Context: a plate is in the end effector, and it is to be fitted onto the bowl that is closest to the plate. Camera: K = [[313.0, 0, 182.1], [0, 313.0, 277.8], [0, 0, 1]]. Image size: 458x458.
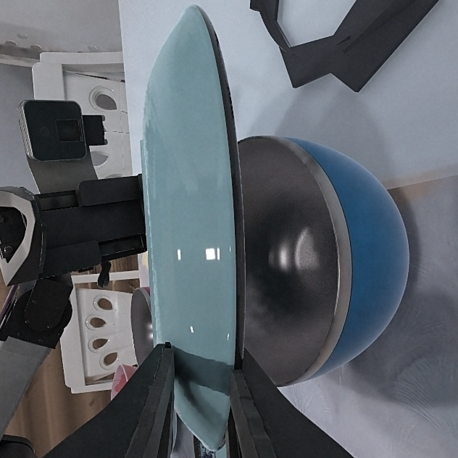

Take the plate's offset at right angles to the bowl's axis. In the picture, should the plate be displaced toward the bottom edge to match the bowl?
Yes
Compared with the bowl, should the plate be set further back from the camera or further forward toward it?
Further forward
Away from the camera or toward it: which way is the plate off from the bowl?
away
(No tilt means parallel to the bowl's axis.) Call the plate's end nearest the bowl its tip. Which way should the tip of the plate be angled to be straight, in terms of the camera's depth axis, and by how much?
Away from the camera, 16°
